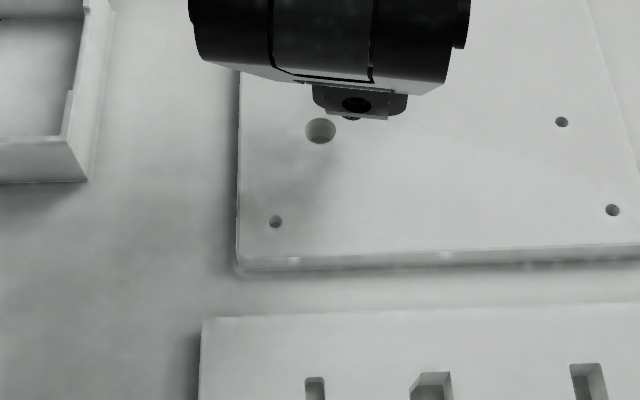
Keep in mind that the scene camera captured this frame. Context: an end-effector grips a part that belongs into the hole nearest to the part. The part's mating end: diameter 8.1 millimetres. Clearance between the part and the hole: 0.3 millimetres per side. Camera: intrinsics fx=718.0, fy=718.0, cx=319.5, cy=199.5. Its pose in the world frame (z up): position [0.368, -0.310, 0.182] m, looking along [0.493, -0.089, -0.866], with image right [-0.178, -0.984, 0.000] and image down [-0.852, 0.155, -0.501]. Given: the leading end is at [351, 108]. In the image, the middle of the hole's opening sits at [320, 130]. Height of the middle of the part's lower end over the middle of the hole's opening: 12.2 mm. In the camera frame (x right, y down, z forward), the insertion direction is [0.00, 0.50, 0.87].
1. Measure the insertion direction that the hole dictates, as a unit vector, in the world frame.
[0.00, 0.00, -1.00]
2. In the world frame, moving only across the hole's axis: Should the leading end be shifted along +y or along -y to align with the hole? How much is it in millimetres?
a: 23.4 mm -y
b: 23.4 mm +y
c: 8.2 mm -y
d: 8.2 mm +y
d
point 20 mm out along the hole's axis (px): [320, 85]
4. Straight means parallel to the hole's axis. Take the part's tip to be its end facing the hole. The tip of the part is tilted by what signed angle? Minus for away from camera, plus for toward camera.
-7°
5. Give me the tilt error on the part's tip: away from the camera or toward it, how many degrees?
Away from the camera, 7°
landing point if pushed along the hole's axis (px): [350, 134]
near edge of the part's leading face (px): [351, 121]
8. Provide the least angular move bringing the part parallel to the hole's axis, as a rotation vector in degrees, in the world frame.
[-5, 8, 0]
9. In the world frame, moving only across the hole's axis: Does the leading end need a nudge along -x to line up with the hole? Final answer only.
no
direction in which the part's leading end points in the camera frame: [-0.11, 0.39, 0.91]
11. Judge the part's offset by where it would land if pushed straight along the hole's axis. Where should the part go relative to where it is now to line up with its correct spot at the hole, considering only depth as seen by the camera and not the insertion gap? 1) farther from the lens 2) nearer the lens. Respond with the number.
1
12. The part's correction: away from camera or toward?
Away from the camera.
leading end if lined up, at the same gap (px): [320, 104]
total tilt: 9°
